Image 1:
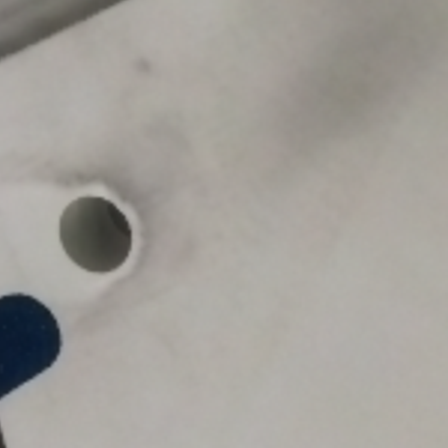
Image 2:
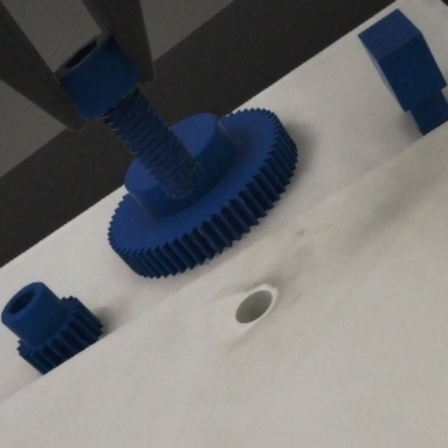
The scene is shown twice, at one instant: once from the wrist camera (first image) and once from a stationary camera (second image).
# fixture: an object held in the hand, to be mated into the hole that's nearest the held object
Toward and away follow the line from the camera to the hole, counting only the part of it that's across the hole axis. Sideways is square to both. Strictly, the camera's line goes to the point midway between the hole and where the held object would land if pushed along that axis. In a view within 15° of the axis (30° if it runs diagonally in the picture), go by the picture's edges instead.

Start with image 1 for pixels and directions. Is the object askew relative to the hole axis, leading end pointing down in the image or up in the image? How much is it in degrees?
0 deg
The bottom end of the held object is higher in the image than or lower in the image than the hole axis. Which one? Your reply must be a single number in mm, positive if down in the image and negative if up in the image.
0.3
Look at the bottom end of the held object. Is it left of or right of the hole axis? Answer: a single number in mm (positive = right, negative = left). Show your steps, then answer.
Leading end at (25, 332), hole at (94, 234)
Gap along the axis ≈ 31.9 mm
Pushed straight in, it lands at (153, 247)
Its miss has a component of 59.9 px right
Scale that way ≈ 8.31 px/mm
Offset = 59.9 / 8.31 = 7.2 mm
Answer: 7.2
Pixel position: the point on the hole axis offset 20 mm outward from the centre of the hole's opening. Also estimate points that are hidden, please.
(14, 282)
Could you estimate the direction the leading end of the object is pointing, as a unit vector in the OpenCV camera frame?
[0.57, -0.14, 0.81]
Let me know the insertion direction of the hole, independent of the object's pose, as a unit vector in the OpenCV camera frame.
[0.54, -0.15, 0.83]
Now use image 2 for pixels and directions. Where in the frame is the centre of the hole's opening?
(253, 306)
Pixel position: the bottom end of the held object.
(187, 184)
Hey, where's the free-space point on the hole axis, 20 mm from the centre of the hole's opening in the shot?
(197, 238)
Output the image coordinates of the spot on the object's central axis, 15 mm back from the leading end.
(132, 119)
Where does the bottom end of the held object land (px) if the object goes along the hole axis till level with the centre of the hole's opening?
(281, 301)
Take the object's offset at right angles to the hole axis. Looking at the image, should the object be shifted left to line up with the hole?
Yes
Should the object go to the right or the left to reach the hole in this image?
The left
